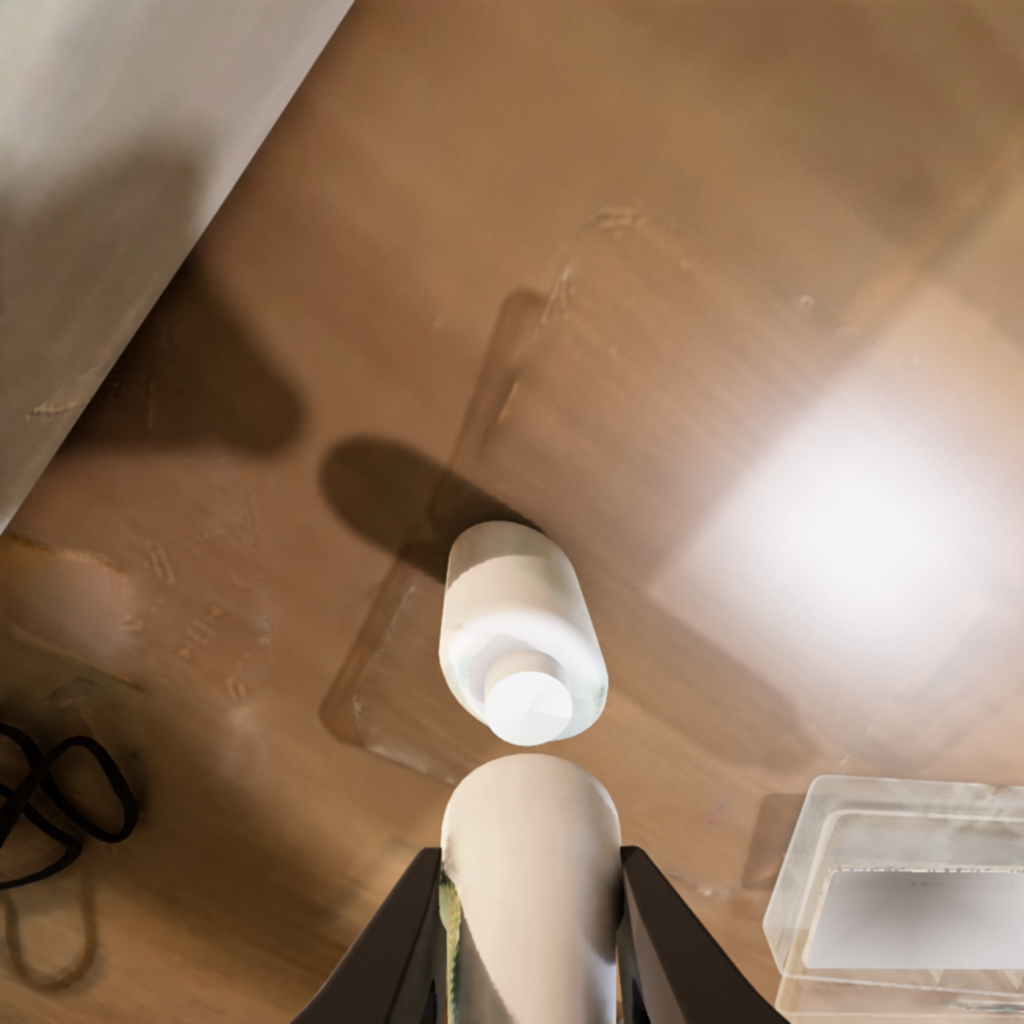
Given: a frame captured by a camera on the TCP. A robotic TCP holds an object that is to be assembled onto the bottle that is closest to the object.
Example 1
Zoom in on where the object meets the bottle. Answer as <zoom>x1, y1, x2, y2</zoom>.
<zoom>290, 470, 830, 1010</zoom>
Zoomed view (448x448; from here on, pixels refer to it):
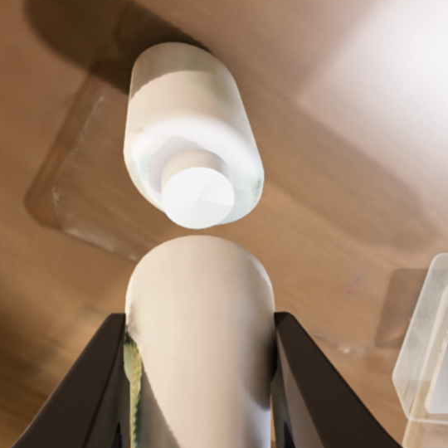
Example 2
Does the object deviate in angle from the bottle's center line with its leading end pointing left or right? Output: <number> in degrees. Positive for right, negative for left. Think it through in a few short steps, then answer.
Leading end at (200, 292)
20 mm back along its center line: (199, 395)
If it were straight, that would be at (209, 394)
The difference has a component of 9.9 px left
At about 7.19 px/mm, that's 9.9 / 7.19 = 1.4 mm
Its tail end leans asin(1.4 / 20) = 4° that way, so its leading end points right
Answer: 4
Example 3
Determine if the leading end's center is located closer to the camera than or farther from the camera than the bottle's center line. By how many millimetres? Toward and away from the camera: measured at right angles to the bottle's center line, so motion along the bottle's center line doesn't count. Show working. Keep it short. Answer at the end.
Leading end at (200, 292), bottle at (198, 198)
Gap along the axis ≈ 32.2 mm
Pushed straight on, it lands at (190, 187)
Its miss has a component of 11.6 px closer to the camera
Scale that way ≈ 3.98 px/mm
Offset = 11.6 / 3.98 = 2.9 mm
Answer: closer, 2.9 mm
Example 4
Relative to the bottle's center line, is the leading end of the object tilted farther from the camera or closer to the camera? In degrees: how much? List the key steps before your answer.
If it were straight, the object would be seen about 41° from end-on
It's seen about 42° from end-on
Its tail end leans 42 - 41 = 1° farther from the camera, so its leading end points closer to the camera
Answer: closer, 1°
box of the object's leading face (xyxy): [128, 234, 271, 347]
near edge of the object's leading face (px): (193, 232)
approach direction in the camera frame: [-0.04, -0.32, 0.95]
